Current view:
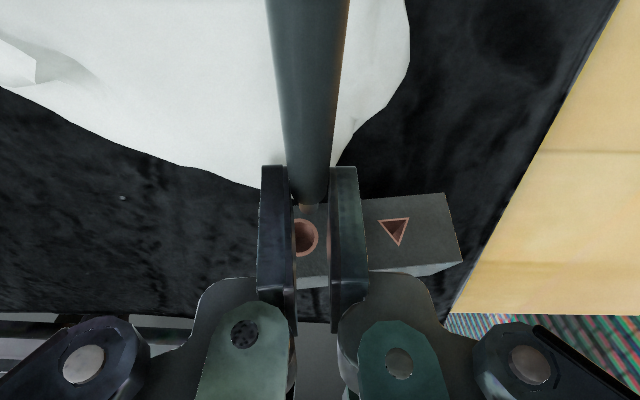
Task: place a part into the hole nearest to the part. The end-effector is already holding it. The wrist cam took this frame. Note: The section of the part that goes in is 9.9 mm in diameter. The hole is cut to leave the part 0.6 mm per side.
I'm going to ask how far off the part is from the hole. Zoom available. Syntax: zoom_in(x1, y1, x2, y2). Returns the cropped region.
zoom_in(260, 140, 400, 280)
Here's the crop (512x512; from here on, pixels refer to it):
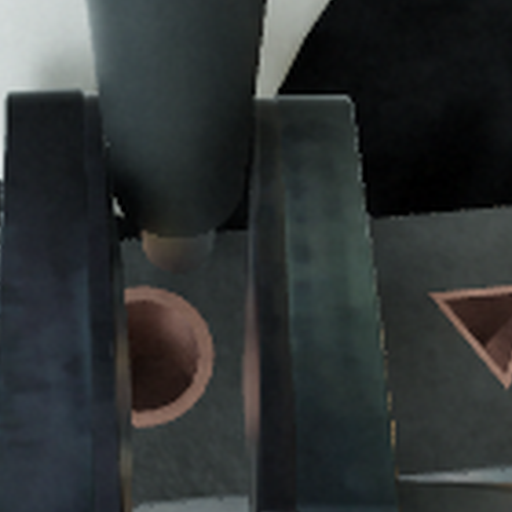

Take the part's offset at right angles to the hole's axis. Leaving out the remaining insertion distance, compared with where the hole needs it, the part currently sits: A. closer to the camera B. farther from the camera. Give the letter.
B

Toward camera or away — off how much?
4.8 mm away from the camera.

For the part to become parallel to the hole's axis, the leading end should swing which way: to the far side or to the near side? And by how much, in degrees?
far side, 1 degree

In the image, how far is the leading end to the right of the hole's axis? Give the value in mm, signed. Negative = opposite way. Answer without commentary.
4.0

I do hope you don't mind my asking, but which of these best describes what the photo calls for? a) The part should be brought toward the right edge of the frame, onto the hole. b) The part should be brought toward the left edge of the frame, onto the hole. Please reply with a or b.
b

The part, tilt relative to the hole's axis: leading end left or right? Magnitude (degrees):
0 degrees

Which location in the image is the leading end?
[177, 239]

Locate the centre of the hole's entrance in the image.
[141, 355]

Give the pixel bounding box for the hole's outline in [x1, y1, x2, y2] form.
[84, 300, 199, 412]

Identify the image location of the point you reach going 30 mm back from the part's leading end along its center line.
[176, 59]

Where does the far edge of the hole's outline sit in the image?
[138, 300]

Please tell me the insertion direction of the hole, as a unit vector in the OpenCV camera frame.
[-0.03, 0.36, 0.93]

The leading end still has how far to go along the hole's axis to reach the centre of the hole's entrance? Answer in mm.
Can't tell exactly when looking along the axis: probably 15 to 27 mm. A side view would help.

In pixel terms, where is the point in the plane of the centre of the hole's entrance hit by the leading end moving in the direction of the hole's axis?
[178, 305]
